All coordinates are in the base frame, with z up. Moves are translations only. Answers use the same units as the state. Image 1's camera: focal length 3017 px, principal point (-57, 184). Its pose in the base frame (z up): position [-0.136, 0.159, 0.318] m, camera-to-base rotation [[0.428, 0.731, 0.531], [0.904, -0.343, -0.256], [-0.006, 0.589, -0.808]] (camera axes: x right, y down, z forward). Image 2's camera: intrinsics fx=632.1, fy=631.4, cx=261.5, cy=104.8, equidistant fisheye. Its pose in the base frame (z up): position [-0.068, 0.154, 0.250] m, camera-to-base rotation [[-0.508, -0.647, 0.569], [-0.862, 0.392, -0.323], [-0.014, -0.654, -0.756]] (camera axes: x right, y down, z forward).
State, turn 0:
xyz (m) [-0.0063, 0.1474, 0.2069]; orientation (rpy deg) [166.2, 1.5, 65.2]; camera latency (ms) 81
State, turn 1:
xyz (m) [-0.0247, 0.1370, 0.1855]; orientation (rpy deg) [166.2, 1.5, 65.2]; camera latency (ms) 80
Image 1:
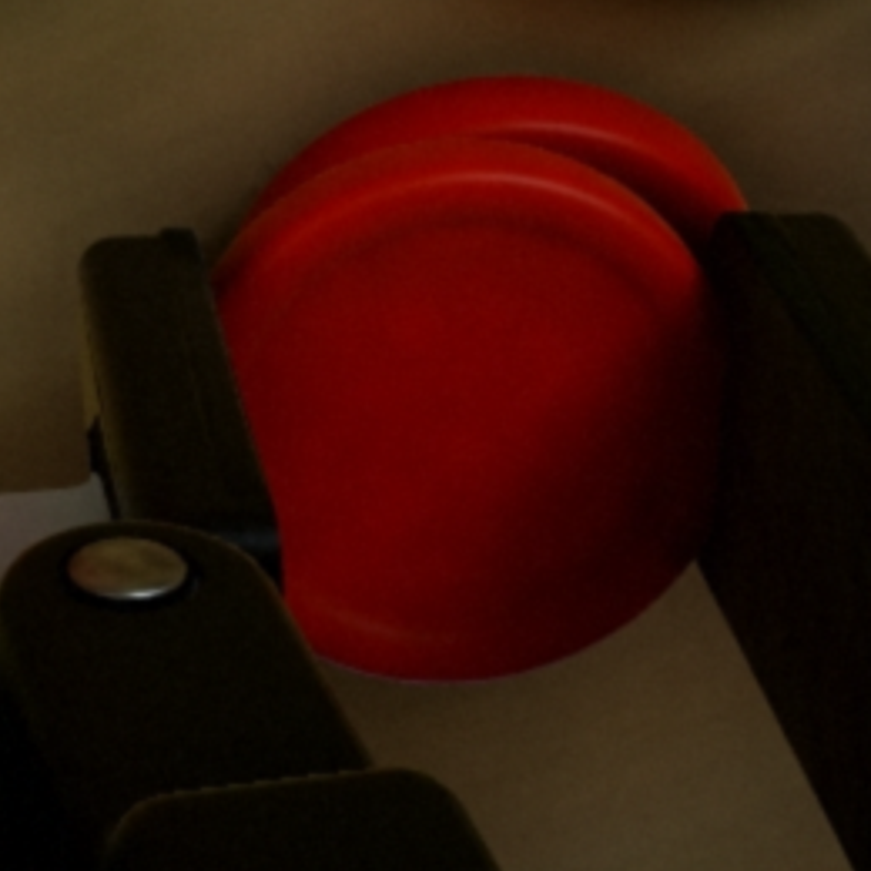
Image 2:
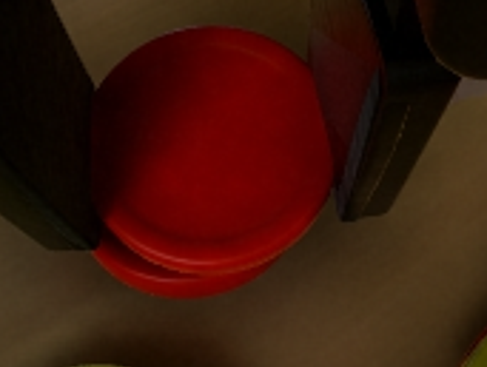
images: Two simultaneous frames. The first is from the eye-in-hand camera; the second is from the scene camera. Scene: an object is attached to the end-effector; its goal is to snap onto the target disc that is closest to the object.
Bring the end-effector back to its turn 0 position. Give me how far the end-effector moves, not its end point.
[0.0184, 0.0104, 0.0214]
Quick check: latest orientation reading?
[166.2, 1.5, 65.2]
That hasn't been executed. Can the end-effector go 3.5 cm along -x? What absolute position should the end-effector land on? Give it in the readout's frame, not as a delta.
[-0.0597, 0.1370, 0.1855]
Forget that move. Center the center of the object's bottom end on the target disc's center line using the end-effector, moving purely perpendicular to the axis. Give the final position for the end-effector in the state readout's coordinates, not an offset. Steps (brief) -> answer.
Now at [-0.0247, 0.1370, 0.1855]
Move by [0.0015, 0.0033, 0.0000]
x: -0.0247 + 0.0015 = -0.0232
y: 0.1370 + 0.0033 = 0.1403
z: 0.1855 + 0.0000 = 0.1855
Answer: [-0.0232, 0.1403, 0.1855]
